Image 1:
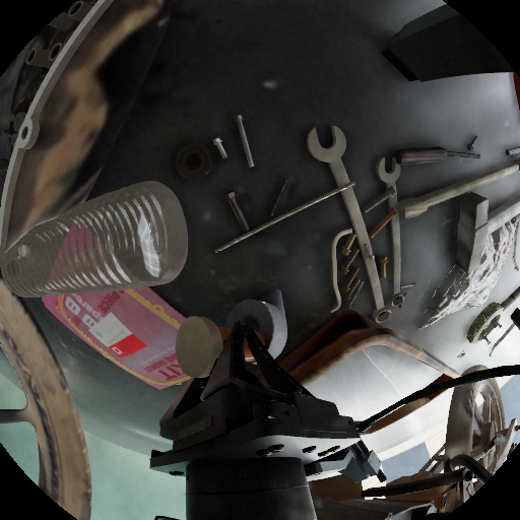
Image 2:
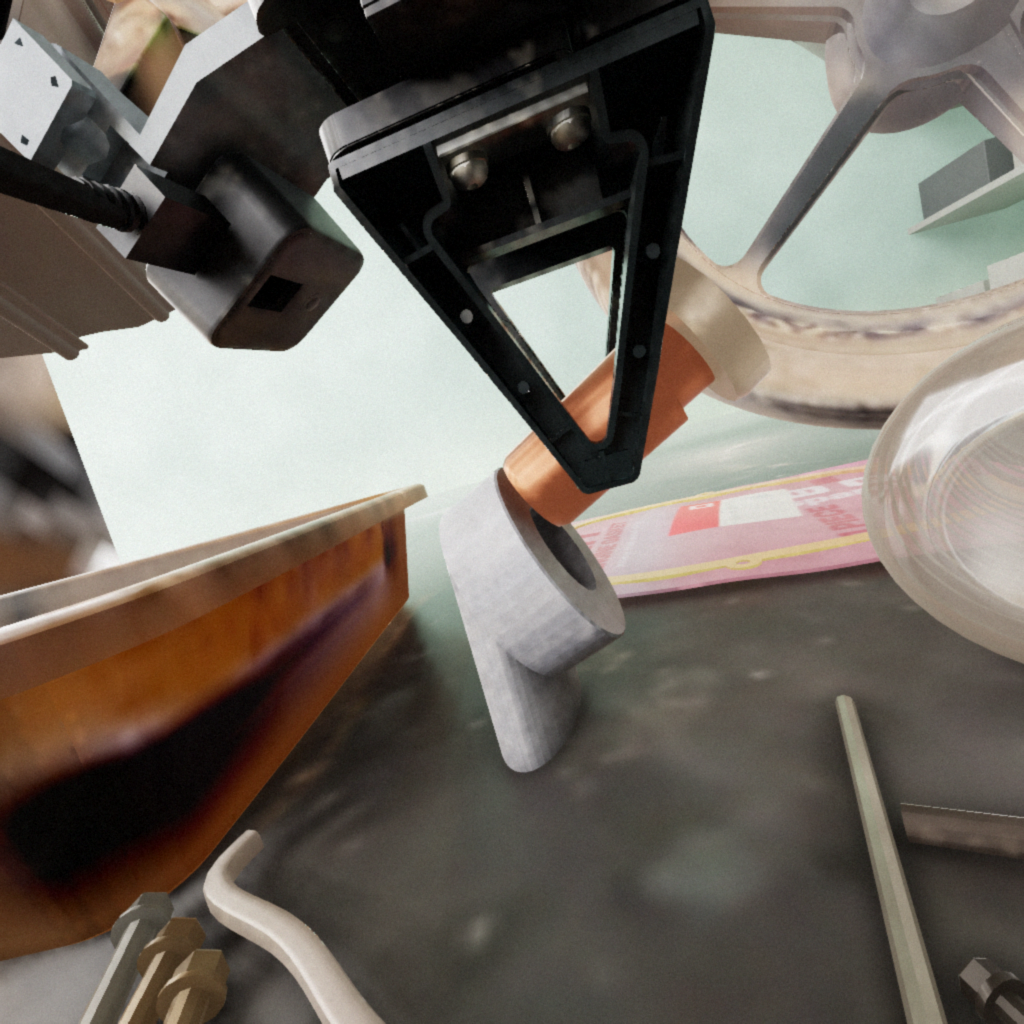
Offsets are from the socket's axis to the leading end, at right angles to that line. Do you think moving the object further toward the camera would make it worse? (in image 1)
Yes
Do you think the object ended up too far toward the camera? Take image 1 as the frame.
Yes
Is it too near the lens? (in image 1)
Yes
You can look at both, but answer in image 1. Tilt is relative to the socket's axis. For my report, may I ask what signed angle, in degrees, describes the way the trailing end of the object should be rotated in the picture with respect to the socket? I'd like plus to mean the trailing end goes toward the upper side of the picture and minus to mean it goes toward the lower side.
+4°
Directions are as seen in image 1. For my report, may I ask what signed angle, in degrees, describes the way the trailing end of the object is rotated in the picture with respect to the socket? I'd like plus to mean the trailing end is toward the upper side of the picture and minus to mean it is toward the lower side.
-4°
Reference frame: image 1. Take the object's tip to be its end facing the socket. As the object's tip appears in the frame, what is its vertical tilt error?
Tip tilted up
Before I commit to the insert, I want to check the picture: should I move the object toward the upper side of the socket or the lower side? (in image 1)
Move it toward the upper side in the picture.
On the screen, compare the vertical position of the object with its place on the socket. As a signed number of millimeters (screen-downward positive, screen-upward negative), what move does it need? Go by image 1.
-11.9 mm
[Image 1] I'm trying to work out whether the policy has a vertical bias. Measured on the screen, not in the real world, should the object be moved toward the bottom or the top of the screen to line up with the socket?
Top
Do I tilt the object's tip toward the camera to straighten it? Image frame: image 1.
Yes.
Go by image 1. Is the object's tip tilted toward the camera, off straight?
No.
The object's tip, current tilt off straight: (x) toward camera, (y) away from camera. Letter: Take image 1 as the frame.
y
